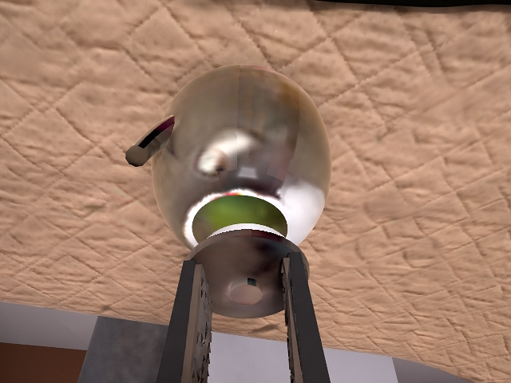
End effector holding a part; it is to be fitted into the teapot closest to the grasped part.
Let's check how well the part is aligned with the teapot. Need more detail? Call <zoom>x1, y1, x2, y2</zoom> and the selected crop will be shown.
<zoom>150, 100, 370, 320</zoom>
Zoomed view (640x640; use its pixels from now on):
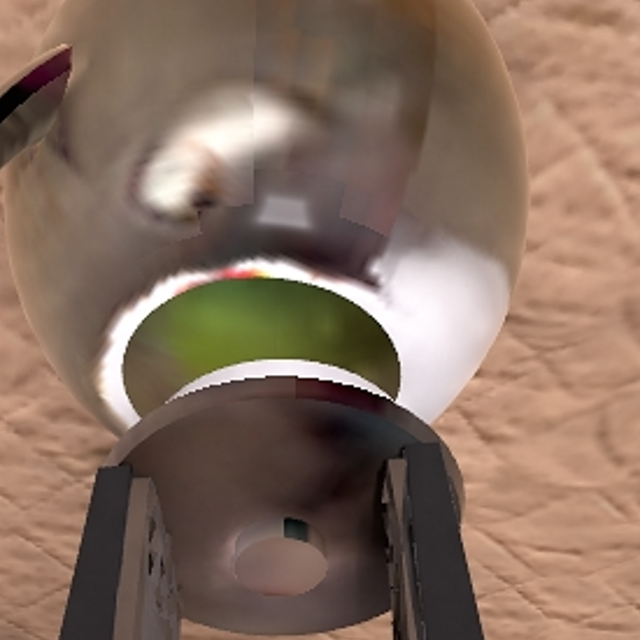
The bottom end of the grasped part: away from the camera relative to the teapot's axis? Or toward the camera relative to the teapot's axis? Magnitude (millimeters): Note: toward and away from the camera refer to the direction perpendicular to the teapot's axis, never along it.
3.4 mm toward
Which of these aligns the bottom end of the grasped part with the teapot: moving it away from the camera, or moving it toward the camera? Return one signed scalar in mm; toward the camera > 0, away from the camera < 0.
-3.4
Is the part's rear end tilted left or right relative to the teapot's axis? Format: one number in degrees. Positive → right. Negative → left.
1
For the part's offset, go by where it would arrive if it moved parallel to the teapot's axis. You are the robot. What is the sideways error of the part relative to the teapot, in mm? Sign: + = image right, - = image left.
+2.8 mm
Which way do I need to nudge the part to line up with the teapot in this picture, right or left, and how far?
Left, 2.8 mm
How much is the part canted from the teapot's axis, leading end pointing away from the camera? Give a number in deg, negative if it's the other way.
4
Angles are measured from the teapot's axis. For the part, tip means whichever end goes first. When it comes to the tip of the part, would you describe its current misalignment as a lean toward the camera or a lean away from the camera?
Away
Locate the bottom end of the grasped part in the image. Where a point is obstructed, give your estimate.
(280, 459)
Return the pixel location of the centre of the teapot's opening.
(261, 379)
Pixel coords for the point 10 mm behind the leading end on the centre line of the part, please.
(280, 519)
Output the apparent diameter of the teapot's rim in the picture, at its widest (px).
280
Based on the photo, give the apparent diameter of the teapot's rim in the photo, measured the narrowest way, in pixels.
191
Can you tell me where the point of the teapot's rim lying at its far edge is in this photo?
(259, 468)
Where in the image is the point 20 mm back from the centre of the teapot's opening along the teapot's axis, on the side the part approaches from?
(257, 492)
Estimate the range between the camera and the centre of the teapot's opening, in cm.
17.8 cm
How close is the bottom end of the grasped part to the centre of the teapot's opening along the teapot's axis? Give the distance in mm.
17.4 mm
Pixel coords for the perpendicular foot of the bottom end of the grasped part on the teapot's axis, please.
(258, 475)
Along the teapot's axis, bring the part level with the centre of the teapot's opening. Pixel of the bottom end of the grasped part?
(282, 363)
